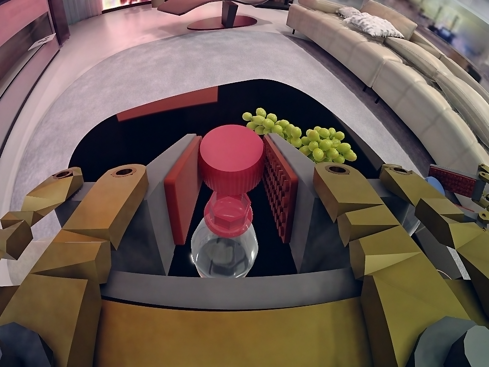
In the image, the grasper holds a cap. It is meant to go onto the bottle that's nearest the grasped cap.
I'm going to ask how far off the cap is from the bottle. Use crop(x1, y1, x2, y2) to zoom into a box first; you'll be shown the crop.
crop(180, 120, 300, 240)
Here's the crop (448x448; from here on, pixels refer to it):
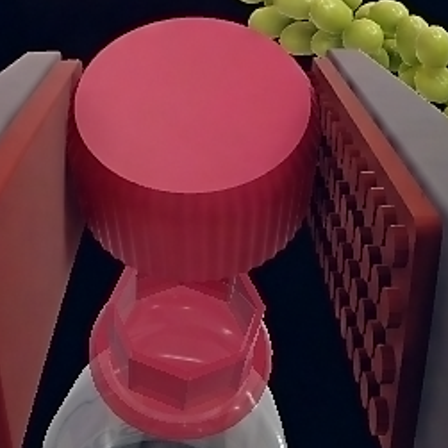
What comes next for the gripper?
Tilt the cap's top 4.9° to the right, pivoting on its lower end. Move the cap 1.0 mm to the right and 2.6 mm toward the viewer. Then slide it straight on.
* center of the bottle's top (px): (186, 307)
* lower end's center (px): (194, 180)
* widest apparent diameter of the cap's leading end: 234 px
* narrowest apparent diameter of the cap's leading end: 188 px
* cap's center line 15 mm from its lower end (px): (192, 102)
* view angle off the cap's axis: 36.5°
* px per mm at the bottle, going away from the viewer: 5.6
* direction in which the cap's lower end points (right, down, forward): [-0.03, 0.54, 0.84]
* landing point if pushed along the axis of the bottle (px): (181, 291)
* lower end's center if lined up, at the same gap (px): (200, 197)
